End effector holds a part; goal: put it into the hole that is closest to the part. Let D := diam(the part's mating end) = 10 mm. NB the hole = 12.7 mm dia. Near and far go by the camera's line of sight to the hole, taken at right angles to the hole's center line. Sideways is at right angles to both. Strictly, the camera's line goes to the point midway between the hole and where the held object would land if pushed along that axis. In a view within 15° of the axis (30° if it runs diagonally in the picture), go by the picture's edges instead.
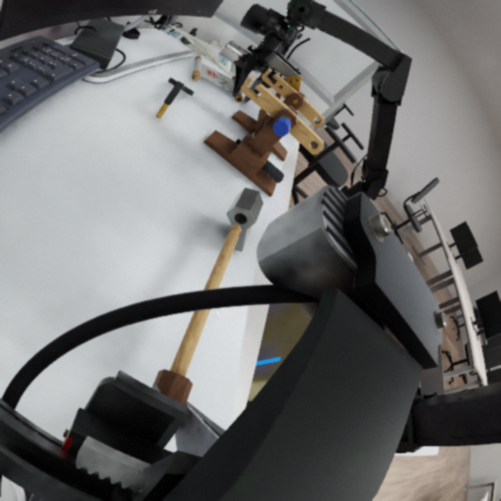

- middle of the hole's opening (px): (240, 218)
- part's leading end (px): (237, 226)
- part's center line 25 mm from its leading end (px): (230, 242)
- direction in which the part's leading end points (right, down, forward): [0.21, -0.65, 0.73]
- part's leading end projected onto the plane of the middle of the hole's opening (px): (239, 223)
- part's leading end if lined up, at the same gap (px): (239, 222)
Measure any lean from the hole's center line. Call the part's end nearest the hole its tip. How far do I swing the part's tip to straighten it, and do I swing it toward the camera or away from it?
5°, toward the camera
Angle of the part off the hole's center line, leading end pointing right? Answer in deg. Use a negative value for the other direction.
-1
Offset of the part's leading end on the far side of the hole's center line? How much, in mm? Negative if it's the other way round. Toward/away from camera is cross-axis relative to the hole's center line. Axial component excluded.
6.0
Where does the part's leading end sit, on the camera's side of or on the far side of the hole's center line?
far side
